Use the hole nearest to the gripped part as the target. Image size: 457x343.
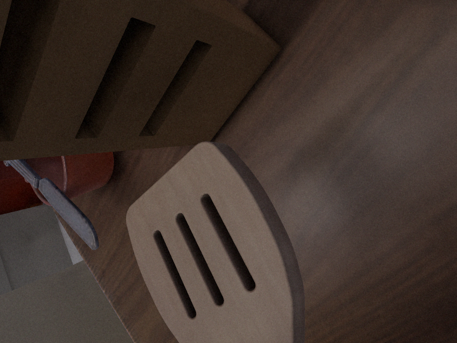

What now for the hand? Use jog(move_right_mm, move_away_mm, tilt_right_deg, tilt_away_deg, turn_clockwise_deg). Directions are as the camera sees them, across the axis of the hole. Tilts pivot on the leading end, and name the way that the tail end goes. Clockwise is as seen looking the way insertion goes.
jog(2.8, 0.9, 10, 0, -4)
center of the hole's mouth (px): (112, 86)
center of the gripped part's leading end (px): (168, 177)
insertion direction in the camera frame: [-0.60, -0.74, 0.29]
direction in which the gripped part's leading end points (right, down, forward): [-0.46, -0.83, 0.31]
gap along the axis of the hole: 36.7 mm
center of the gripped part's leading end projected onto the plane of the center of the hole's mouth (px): (103, 89)
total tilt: 10 deg
